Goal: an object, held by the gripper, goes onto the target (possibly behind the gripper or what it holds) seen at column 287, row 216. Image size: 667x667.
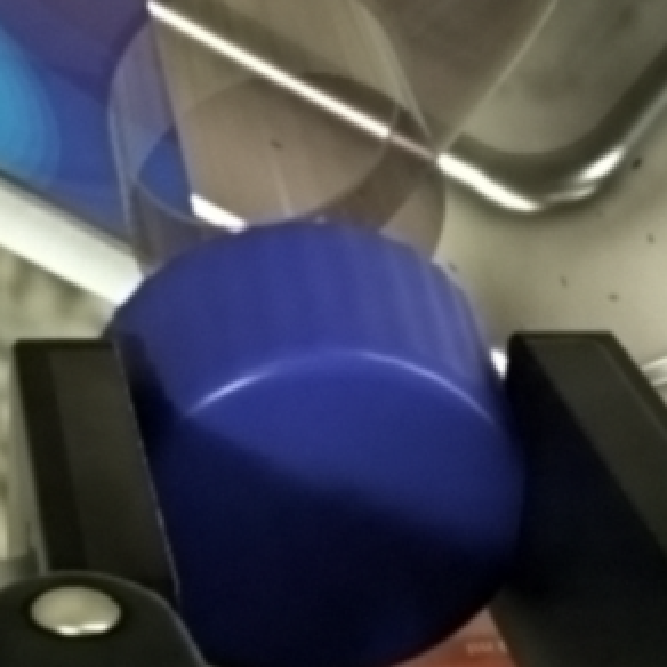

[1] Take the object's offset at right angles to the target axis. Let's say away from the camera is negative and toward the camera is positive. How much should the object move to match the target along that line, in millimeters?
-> +5.3 mm
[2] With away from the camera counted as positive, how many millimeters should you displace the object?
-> -5.3 mm
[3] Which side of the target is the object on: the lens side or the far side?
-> the far side
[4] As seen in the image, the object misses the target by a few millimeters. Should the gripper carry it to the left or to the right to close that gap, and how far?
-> To the right, 3.8 mm
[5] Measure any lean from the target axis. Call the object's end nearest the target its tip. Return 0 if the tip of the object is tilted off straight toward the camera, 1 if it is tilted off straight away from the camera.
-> 0
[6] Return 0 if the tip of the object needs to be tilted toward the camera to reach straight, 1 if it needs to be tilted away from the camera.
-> 1
